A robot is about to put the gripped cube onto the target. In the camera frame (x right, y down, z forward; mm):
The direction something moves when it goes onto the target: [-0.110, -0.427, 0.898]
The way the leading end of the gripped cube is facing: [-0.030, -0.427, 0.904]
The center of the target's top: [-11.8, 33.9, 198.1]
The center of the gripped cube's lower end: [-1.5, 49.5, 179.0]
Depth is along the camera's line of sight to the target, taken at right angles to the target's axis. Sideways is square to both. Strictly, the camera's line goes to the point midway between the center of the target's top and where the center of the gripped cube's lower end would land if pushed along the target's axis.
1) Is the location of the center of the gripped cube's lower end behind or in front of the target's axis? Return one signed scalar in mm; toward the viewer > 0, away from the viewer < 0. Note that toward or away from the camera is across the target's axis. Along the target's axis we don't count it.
-6.5
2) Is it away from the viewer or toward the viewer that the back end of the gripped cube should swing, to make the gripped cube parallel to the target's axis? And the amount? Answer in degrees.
away, 1°
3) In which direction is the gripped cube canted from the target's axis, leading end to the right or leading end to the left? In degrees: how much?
right, 5°
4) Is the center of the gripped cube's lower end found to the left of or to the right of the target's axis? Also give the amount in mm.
right, 7.1 mm
